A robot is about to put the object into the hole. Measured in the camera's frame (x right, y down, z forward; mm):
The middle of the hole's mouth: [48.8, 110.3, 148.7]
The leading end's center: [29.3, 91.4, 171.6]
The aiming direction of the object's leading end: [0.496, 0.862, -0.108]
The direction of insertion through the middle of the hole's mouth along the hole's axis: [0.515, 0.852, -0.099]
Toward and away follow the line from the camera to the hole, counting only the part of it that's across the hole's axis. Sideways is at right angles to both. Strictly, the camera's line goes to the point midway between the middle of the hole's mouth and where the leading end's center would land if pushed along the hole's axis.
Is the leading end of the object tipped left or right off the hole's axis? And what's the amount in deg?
left, 1°
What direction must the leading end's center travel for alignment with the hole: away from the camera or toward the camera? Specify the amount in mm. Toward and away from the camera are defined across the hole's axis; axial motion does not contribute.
toward, 21 mm
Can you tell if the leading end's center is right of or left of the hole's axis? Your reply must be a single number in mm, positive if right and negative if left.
-5
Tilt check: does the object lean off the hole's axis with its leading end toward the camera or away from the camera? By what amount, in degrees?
0°
